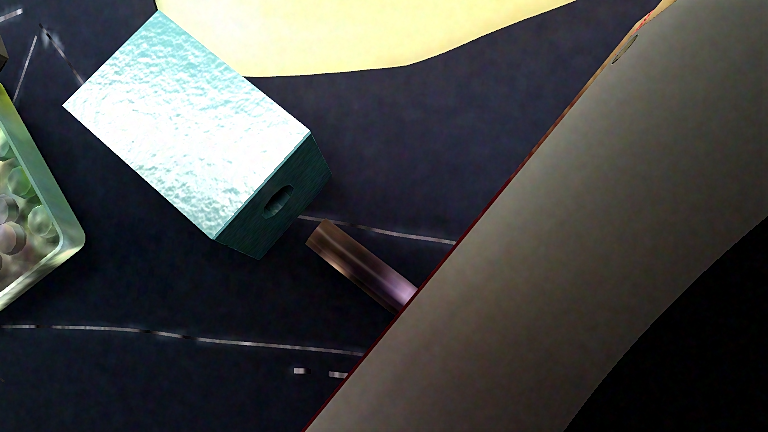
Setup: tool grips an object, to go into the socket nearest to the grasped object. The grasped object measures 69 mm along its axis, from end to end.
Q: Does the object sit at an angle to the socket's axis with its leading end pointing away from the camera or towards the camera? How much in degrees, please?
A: 9° towards
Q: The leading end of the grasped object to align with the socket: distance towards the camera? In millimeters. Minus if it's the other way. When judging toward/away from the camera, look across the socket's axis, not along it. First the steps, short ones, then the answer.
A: Leading end at [315, 231], socket at [278, 201]
Gap along the axis ≈ 13.9 mm
Pushed straight in, it lands at [283, 203]
Its miss has a component of 5.1 px away from the camera
Scale that way ≈ 1.13 px/mm
Offset = 5.1 / 1.13 = 4.5 mm
=> +4.5
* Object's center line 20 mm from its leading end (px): [366, 271]
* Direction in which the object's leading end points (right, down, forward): [-0.79, -0.62, 0.01]
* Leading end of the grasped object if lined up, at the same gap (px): [311, 230]
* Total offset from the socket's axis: 4.6 mm
